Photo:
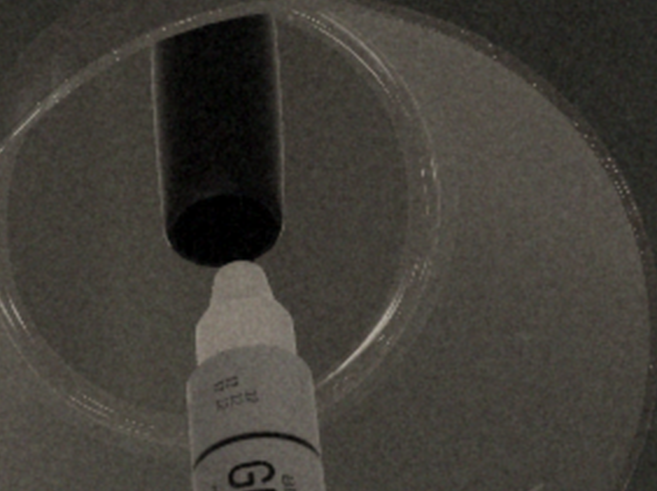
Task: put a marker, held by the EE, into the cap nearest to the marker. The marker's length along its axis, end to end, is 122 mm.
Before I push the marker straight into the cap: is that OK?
Yes. It's lined up and straight, so slide it straight in.

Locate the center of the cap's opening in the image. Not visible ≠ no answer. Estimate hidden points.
[224, 229]

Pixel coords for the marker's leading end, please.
[236, 240]

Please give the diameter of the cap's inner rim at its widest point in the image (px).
101 px

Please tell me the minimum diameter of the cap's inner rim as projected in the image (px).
68 px

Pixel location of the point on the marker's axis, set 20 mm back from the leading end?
[246, 359]

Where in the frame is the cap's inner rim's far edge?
[226, 262]

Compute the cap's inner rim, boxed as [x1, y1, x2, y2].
[173, 194, 274, 263]

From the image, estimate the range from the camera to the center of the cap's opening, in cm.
22.5 cm

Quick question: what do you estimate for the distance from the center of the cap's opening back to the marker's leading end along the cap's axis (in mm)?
2.6 mm

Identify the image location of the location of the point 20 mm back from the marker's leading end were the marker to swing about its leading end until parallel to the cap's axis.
[243, 361]

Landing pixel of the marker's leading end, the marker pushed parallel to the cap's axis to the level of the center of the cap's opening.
[235, 225]
